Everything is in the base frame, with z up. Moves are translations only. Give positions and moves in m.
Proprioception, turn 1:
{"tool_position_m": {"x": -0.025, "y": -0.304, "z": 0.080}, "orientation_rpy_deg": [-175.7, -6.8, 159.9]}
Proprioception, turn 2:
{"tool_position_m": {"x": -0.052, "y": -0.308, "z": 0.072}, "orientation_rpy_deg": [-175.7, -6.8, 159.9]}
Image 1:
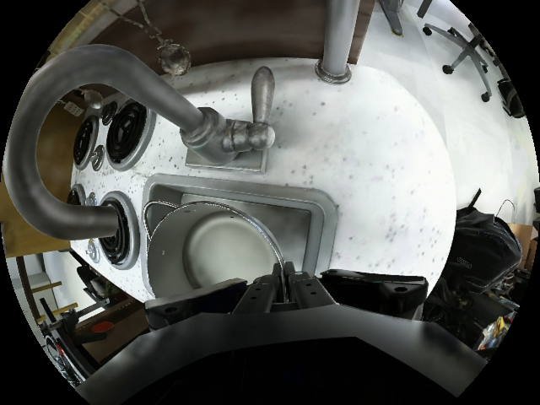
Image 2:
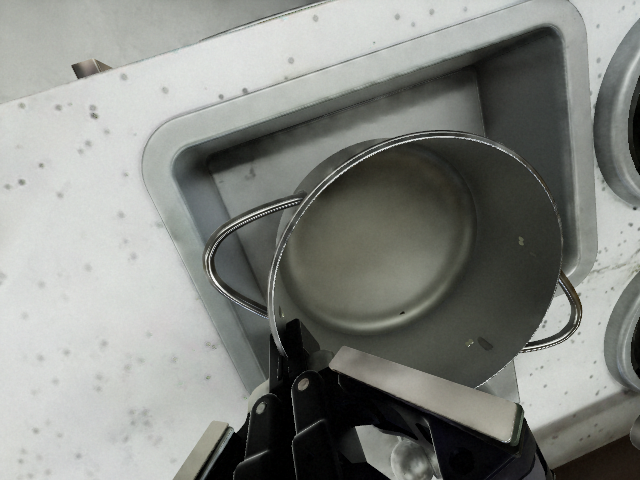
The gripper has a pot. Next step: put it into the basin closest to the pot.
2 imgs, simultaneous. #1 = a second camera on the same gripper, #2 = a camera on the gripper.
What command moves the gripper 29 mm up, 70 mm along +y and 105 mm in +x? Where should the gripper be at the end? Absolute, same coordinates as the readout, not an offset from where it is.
{"x": 0.053, "y": -0.238, "z": 0.101}

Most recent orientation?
[-175.7, -6.8, 159.9]
